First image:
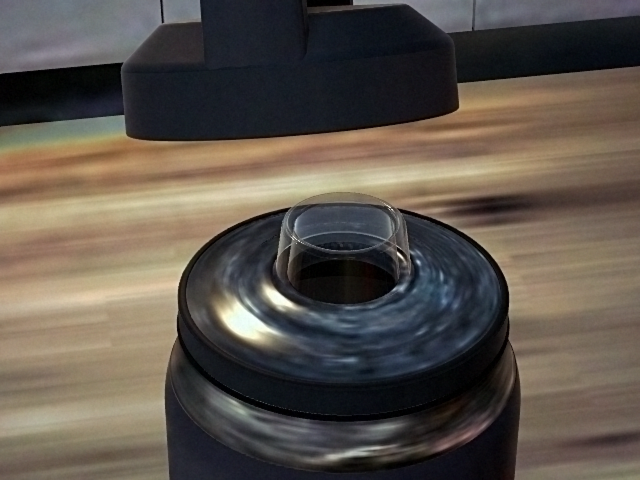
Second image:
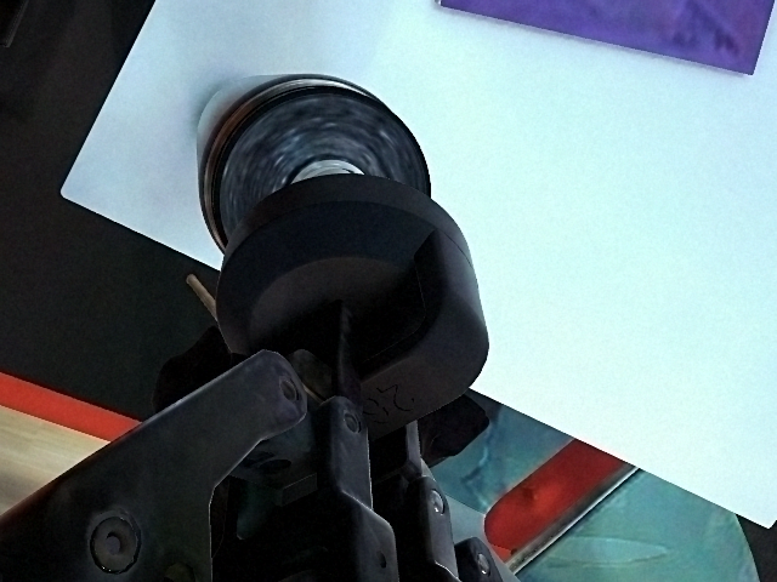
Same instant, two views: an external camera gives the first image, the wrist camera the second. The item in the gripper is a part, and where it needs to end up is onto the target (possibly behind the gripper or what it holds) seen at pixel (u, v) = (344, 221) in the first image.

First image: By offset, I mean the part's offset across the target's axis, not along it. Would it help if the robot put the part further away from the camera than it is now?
No

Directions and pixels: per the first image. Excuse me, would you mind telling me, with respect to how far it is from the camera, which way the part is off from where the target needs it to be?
Too far from the camera

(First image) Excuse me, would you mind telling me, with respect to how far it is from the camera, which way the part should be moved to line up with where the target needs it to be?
Nearer the camera

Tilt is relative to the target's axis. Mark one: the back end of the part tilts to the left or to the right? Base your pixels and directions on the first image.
left

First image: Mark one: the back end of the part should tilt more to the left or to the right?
right

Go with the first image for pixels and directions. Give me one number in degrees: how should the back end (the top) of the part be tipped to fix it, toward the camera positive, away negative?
+23°

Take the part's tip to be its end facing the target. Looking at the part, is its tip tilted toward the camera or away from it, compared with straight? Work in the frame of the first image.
toward

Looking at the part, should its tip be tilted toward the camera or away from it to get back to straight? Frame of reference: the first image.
away

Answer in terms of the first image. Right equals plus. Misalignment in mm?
-11.6 mm

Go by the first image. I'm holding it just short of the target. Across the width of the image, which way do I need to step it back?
To the right.
